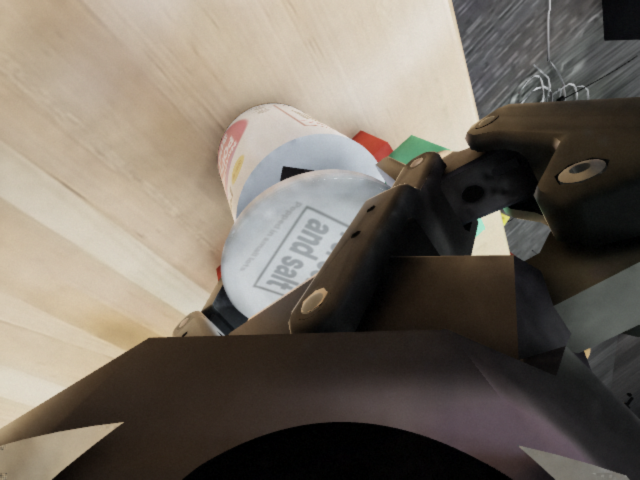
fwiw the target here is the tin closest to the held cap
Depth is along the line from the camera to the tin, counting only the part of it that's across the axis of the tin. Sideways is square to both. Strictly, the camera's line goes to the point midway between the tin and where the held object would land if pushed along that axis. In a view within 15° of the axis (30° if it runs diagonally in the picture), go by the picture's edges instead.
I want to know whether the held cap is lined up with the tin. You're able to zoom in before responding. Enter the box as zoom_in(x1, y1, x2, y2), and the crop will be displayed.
zoom_in(80, 100, 400, 420)
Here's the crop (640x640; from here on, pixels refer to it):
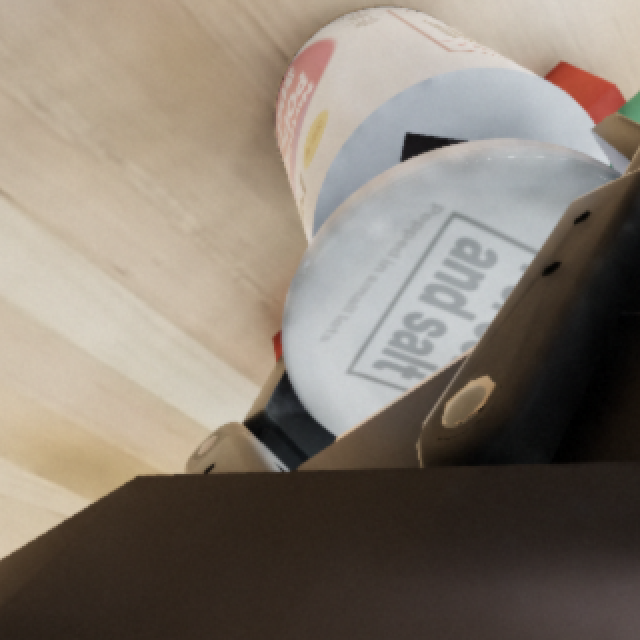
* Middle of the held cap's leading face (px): (488, 319)
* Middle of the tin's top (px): (474, 229)
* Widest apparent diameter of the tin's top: 319 px
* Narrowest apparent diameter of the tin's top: 270 px
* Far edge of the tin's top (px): (541, 324)
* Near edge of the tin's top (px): (382, 101)
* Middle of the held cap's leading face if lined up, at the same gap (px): (520, 286)
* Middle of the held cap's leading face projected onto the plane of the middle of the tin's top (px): (446, 258)
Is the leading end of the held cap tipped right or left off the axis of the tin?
Right
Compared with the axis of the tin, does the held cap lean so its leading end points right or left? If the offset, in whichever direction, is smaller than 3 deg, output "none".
Right
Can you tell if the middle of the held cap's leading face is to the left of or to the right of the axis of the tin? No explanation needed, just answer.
Left
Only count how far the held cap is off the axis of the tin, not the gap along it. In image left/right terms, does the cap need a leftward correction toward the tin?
No
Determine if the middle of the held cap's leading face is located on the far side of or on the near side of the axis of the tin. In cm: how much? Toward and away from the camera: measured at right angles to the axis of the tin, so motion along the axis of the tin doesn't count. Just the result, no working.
Far side, 0.20 cm
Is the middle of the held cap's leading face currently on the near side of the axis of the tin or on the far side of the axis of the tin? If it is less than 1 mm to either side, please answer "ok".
Far side
